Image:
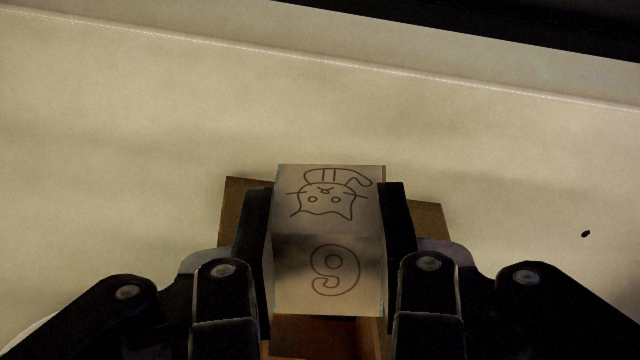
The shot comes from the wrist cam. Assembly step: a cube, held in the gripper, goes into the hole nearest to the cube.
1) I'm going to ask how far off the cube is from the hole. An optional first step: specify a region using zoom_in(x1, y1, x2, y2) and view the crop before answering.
zoom_in(190, 90, 460, 360)
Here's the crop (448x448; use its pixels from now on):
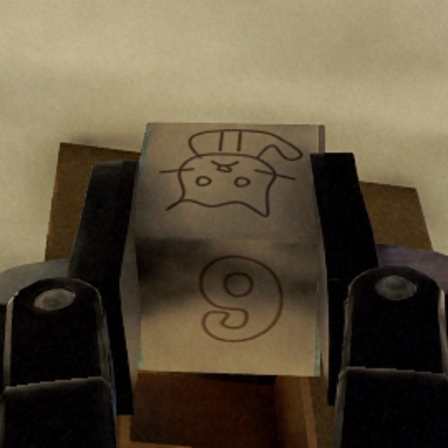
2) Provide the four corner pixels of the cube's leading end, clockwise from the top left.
[157, 250], [320, 255], [320, 378], [137, 372]
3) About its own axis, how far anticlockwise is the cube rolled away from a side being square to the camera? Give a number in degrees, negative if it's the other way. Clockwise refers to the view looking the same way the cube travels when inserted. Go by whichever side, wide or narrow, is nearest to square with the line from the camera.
-5
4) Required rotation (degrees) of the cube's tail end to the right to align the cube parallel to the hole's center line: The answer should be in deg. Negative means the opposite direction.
13
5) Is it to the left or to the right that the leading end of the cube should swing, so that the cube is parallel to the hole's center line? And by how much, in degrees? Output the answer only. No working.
13° left
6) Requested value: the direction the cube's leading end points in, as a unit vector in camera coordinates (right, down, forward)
[0.03, 0.80, 0.60]
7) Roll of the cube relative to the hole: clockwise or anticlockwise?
Clockwise
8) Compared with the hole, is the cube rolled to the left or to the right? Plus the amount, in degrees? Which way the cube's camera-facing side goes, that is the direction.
6° left
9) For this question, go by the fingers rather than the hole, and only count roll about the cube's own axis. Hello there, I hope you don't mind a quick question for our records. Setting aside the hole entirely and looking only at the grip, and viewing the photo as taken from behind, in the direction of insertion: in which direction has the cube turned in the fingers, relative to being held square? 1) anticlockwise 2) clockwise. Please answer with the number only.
2
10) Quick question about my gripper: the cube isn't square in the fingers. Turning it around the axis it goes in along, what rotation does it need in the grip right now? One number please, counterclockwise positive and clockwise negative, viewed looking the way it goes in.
5°
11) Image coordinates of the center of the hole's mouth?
[217, 379]
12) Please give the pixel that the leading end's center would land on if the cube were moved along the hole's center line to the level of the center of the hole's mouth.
[214, 379]
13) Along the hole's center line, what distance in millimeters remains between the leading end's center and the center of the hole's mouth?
18 mm
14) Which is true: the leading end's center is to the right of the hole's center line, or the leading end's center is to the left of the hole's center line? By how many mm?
1 mm left
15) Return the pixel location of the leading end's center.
[233, 310]
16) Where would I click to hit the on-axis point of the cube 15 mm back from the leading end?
[231, 245]
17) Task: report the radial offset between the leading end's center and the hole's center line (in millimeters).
1
